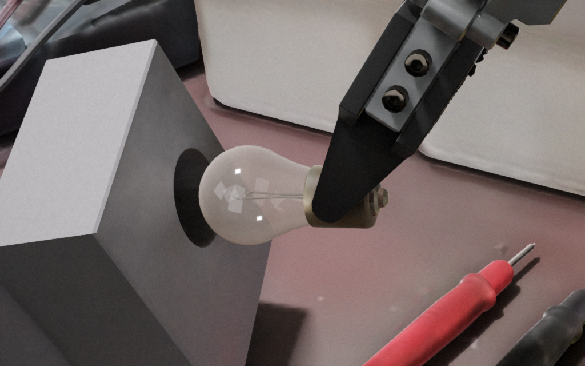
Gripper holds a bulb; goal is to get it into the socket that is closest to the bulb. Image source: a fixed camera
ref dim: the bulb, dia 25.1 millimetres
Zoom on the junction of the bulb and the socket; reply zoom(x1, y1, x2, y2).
zoom(140, 16, 490, 366)
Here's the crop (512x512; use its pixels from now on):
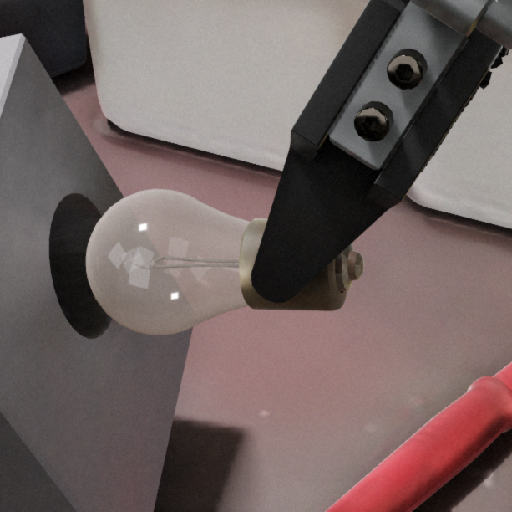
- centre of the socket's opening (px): (84, 265)
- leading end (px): (90, 260)
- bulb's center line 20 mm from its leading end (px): (199, 262)
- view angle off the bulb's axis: 68 degrees
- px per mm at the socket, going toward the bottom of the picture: 5.7
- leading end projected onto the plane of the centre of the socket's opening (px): (74, 263)
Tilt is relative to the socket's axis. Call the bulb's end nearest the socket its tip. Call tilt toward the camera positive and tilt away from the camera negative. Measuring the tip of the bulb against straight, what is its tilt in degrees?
+4°
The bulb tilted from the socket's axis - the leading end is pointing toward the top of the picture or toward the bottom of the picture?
up
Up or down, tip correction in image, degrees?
Down 9°
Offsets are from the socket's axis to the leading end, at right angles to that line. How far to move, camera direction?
3.5 mm away from the camera.
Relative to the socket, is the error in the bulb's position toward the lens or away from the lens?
Toward the lens
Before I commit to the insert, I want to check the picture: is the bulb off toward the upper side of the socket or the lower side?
It's off toward the upper side in the picture.
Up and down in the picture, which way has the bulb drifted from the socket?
Up
